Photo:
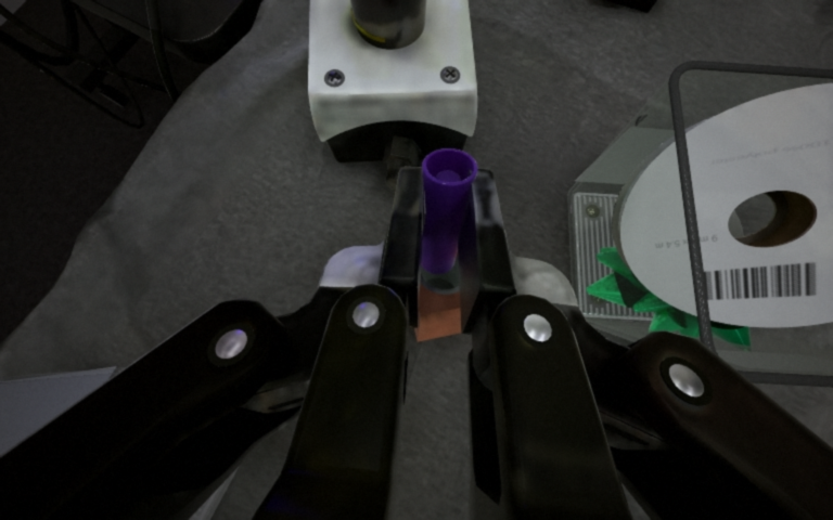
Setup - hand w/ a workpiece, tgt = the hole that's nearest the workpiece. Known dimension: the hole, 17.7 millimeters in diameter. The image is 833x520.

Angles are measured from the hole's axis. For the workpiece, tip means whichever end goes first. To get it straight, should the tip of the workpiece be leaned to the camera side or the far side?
Lean it 9.3° to the camera side.
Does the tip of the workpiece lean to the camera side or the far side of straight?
It leans to the far side, by 9.3°.
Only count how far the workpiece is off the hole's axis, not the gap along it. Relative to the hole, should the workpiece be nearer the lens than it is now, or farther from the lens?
Nearer
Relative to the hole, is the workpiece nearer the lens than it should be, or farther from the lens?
Farther
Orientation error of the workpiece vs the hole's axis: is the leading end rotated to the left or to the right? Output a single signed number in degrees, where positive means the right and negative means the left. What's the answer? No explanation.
0.7
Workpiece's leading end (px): (437, 258)
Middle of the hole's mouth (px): (442, 271)
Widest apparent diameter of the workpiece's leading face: 36 px
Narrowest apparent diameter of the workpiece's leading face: 30 px
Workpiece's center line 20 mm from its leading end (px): (441, 227)
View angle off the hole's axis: 38.3°
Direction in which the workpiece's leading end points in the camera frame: [0.00, 0.51, 0.86]
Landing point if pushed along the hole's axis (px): (435, 265)
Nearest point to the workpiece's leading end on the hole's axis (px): (444, 264)
